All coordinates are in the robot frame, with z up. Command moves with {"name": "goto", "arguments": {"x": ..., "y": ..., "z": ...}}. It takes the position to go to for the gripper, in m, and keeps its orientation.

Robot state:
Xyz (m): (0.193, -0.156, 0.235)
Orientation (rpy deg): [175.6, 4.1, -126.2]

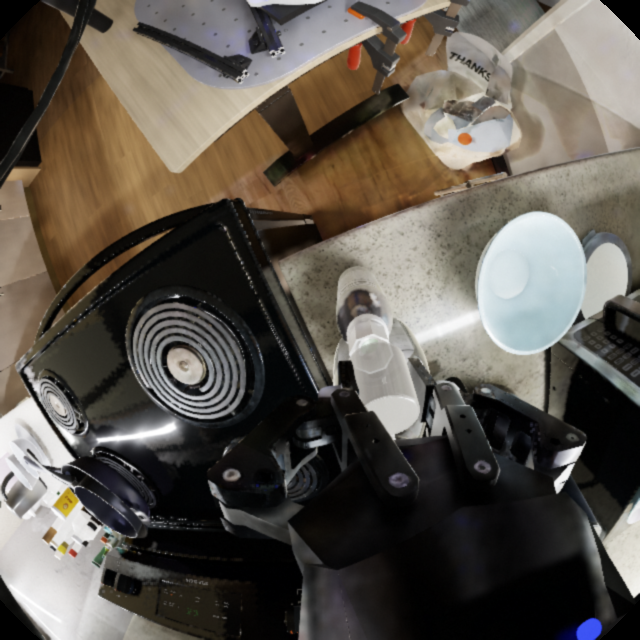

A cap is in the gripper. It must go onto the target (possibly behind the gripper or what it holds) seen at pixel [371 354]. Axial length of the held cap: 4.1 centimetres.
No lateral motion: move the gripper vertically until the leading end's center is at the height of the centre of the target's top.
{"name": "goto", "arguments": {"x": 0.193, "y": -0.156, "z": 0.214}}
